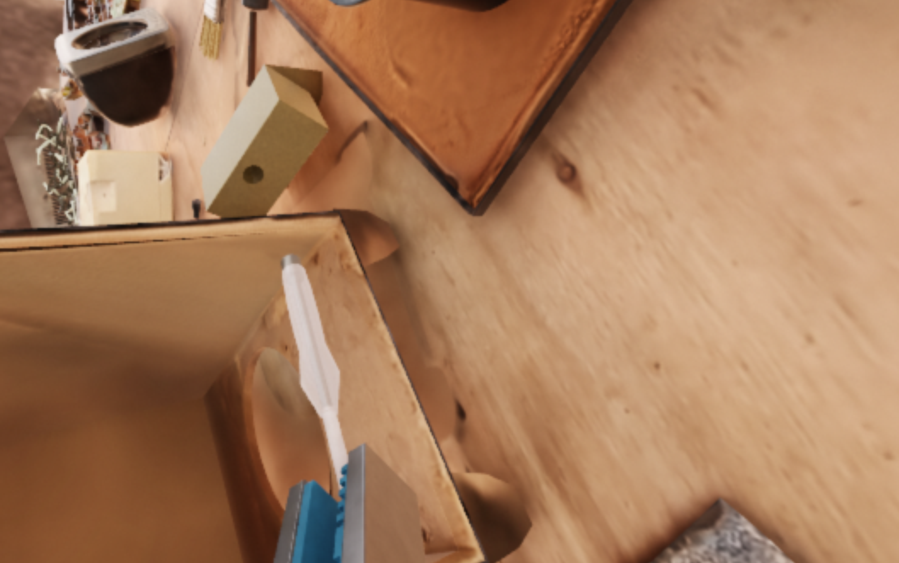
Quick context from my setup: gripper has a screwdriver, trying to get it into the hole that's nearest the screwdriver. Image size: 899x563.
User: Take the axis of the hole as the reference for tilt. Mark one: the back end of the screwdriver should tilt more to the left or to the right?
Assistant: right
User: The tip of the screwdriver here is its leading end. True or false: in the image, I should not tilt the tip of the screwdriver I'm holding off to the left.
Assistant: False
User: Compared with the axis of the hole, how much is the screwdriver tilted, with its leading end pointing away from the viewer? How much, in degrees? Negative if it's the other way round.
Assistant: 2
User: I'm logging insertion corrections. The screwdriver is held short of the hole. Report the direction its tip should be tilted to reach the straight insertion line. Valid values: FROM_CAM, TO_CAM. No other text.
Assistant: TO_CAM
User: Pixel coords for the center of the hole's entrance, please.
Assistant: [253, 174]
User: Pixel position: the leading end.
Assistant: [290, 261]
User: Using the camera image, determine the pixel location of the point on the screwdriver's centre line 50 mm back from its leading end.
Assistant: [313, 350]
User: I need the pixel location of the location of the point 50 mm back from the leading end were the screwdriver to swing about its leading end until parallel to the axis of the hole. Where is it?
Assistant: [317, 351]
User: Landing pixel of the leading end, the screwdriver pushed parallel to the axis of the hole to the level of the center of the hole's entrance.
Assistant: [263, 172]
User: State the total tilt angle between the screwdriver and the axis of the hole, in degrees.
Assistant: 2 deg
